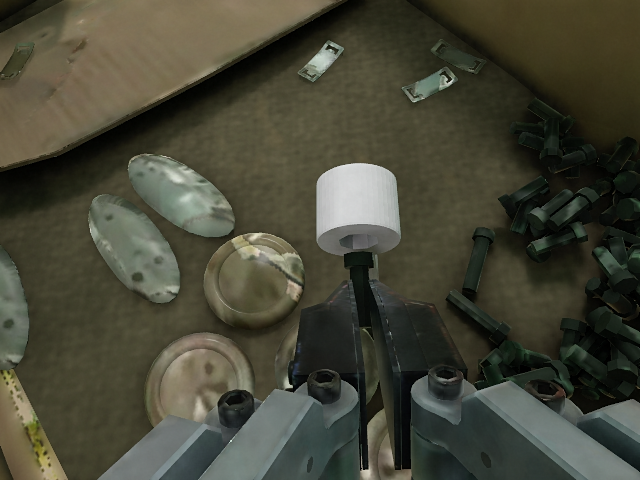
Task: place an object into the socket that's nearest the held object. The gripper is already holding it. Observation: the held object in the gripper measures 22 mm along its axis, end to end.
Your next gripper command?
Swing the object's back end 10.4° closer to the camera, pivoting on its leading end. Shift the object 3 mm closer to the camera. Then slide it straight in.
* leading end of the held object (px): x=358, y=254
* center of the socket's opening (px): x=358, y=241
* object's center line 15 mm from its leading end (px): x=361, y=304
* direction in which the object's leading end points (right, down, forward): [-0.03, -0.97, 0.23]
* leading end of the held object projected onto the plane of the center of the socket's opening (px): x=358, y=245
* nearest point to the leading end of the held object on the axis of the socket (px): x=358, y=251
